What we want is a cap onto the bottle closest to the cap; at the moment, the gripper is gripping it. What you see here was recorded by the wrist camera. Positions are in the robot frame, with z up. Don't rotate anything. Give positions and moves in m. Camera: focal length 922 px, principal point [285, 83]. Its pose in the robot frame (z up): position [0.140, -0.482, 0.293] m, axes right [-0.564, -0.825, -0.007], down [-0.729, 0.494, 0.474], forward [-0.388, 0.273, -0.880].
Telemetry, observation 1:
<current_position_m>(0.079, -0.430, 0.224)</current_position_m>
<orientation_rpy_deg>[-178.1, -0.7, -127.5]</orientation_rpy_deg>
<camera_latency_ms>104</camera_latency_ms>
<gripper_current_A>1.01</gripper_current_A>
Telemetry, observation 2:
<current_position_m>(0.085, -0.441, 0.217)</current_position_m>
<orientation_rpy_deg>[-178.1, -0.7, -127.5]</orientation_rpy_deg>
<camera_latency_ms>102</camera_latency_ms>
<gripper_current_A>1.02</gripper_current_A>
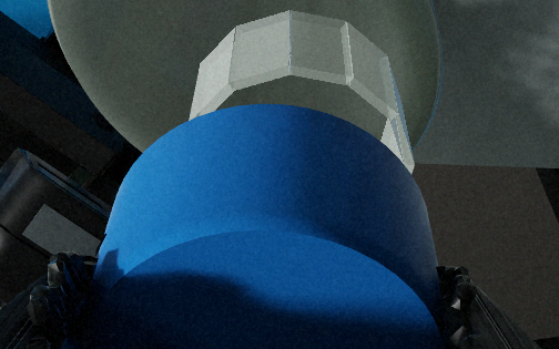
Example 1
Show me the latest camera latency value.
102 ms
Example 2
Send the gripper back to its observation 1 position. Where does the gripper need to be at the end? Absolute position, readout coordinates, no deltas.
(0.079, -0.430, 0.224)
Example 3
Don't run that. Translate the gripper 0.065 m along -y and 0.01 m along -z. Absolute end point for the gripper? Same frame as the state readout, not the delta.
(0.085, -0.506, 0.207)
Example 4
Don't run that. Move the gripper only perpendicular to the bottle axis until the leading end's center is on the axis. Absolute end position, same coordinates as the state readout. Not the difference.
(0.081, -0.442, 0.217)
